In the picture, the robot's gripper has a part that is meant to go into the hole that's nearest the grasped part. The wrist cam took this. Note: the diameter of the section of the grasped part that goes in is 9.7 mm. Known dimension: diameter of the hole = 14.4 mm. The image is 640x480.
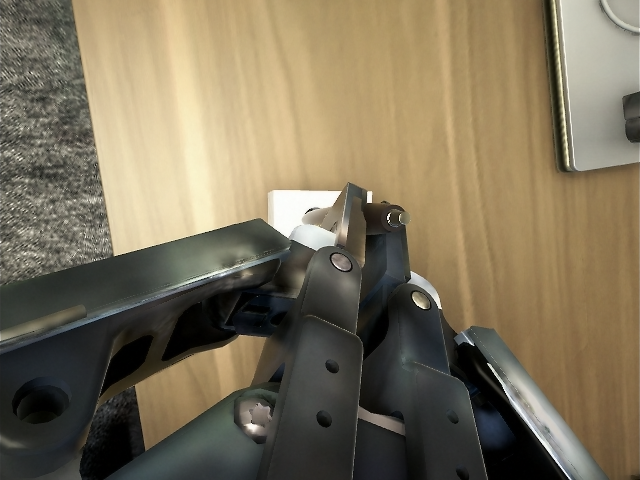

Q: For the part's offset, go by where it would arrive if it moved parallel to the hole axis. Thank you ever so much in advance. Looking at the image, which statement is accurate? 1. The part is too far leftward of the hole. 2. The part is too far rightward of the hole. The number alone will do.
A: 1

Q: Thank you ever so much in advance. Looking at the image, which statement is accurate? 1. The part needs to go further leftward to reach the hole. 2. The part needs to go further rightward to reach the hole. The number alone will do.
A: 2
